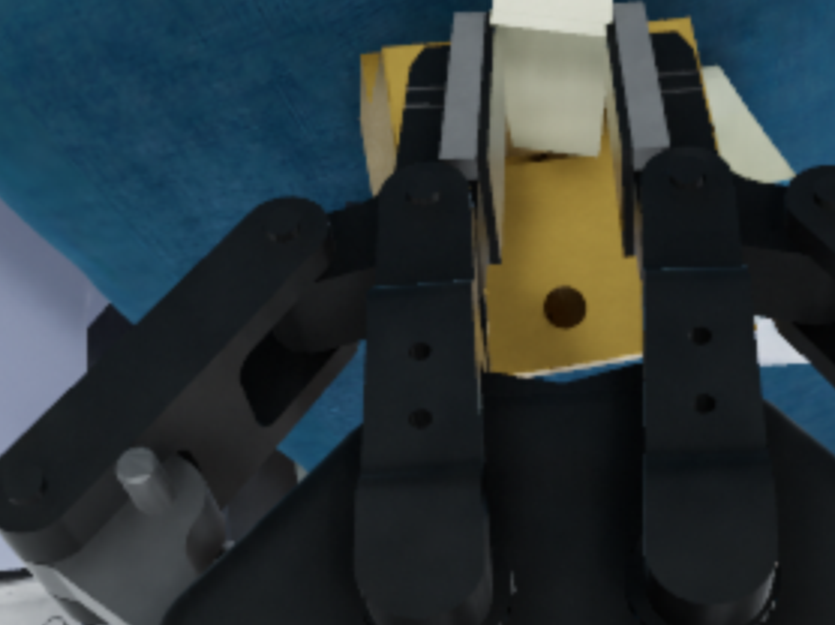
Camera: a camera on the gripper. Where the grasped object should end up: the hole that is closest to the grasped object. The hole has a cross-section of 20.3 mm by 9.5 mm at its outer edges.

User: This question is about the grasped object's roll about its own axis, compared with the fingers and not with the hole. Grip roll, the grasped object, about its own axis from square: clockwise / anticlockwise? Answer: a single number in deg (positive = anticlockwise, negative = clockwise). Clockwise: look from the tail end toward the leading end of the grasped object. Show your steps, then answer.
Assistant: Across its leading end, its midline runs from (515, 129) to (600, 139)
Square in the fingers, that would run from (515, 137) to (600, 132)
So it's rolled about 10° clockwise
Final answer: -10

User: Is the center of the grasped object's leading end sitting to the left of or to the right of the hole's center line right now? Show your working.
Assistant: Leading end at (557, 134), hole at (536, 141)
Gap along the axis ≈ 5.4 mm
Pushed straight in, it lands at (552, 141)
Its miss has a component of 16.7 px to the right
Scale that way ≈ 4.42 px/mm
Offset = 16.7 / 4.42 = 3.8 mm
Final answer: right

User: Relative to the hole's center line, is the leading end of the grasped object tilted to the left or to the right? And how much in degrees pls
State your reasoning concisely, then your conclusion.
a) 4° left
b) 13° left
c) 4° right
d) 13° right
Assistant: Leading end at (557, 134)
50 mm back along its center line: (554, 60)
If it were straight, that would be at (615, 62)
The difference has a component of 59.8 px to the left
At about 5.5 px/mm, that's 59.8 / 5.5 = 10.9 mm
Its tail end leans asin(10.9 / 50) = 13° that way, so its leading end points to the right
Final answer: d

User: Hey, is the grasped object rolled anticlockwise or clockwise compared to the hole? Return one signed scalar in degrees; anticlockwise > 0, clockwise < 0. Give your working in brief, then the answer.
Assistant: Across its leading end, its midline runs from (515, 129) to (600, 139)
Matched to the hole, that would run from (515, 142) to (600, 127)
So it's rolled about 17° clockwise
Final answer: -17
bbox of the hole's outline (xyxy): [488, 116, 583, 167]
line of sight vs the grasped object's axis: 15°
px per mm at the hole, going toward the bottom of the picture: 4.3
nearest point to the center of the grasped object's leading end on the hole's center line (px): (540, 135)
